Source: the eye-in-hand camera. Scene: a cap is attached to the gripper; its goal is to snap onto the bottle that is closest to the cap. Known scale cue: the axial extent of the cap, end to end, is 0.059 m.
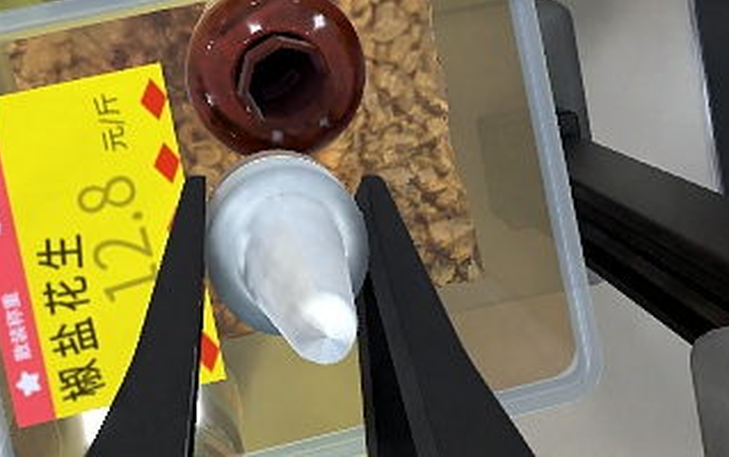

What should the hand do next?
Swing the cap's rear end 6.6 deg down in the image, pivoting on its leading end. Move the cap 5.8 mm right and 20.9 mm up in the image. Then slide it straight on.

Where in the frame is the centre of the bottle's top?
(288, 87)

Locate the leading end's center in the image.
(276, 224)

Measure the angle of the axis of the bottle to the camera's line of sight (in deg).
9.8 deg

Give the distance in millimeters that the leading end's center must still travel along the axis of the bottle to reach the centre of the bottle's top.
Unclear from nearly end-on: about 25 to 43 mm. A look from the side would help.

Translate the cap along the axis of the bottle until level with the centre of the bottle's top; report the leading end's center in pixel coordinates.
(264, 177)
